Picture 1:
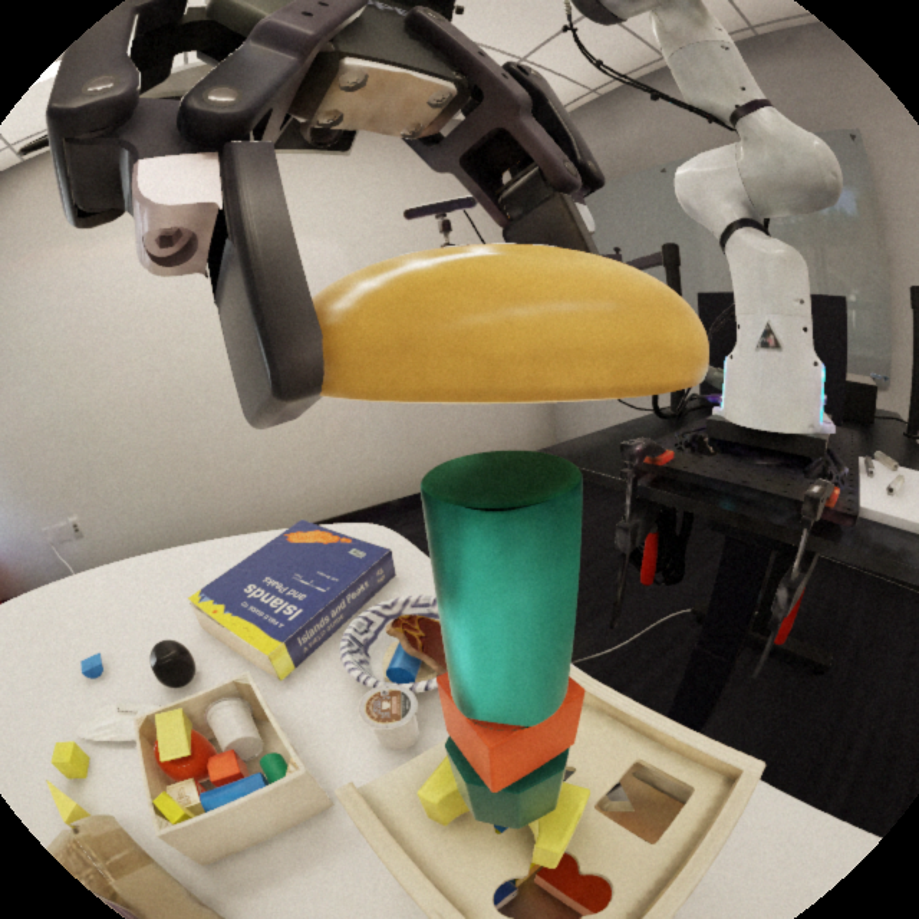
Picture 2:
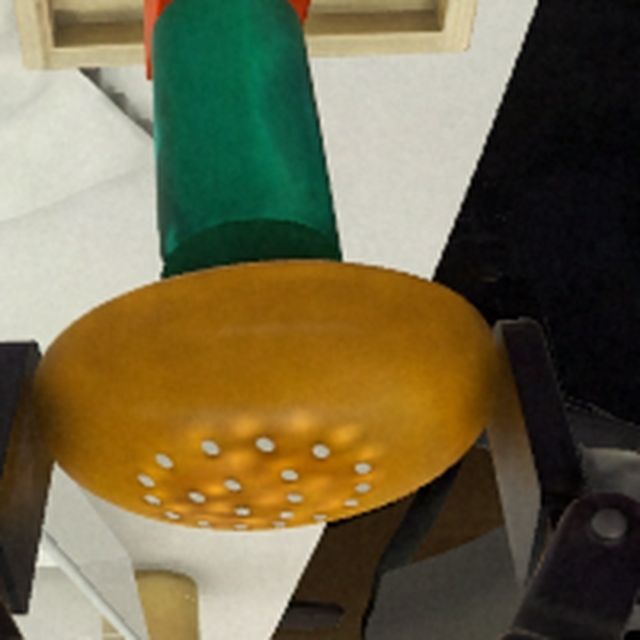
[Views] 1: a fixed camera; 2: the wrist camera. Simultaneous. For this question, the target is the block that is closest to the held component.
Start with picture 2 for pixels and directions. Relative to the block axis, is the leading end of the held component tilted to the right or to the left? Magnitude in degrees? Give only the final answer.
0°

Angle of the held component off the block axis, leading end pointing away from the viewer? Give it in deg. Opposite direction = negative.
-5

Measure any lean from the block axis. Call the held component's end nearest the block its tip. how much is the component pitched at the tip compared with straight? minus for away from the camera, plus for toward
+5°
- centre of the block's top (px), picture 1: [501, 471]
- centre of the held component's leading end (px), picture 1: [494, 362]
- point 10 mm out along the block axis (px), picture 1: [497, 418]
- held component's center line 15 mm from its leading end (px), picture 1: [491, 278]
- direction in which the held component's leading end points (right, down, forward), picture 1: [0.04, 0.94, 0.35]
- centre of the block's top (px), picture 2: [252, 277]
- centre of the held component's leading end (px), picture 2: [265, 380]
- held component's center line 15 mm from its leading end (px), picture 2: [274, 470]
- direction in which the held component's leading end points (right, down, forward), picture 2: [-0.07, -0.80, 0.60]
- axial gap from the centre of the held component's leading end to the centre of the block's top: 20.2 mm
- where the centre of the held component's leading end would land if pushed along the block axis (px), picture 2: [254, 277]
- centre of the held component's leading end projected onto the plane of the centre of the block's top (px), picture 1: [502, 470]
